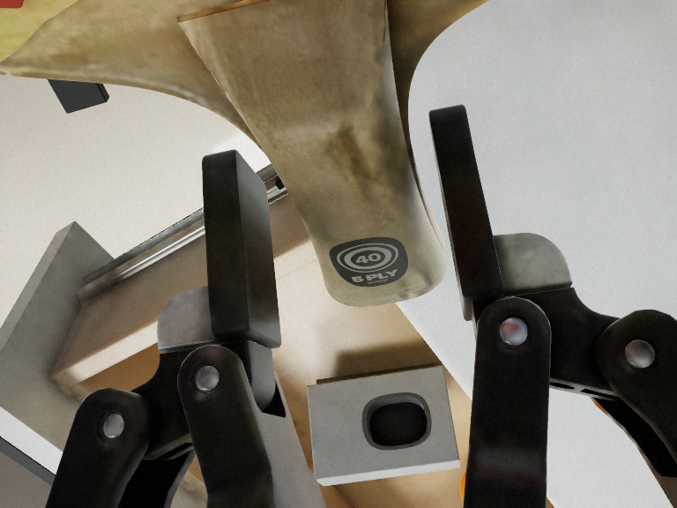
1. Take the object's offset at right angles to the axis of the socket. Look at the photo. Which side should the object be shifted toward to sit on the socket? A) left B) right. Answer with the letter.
A

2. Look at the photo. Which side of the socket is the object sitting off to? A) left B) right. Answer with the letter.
B

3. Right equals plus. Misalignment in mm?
23.1 mm

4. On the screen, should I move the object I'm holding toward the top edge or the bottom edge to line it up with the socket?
top

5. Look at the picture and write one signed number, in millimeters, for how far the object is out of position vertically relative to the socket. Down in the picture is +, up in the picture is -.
+15.9 mm
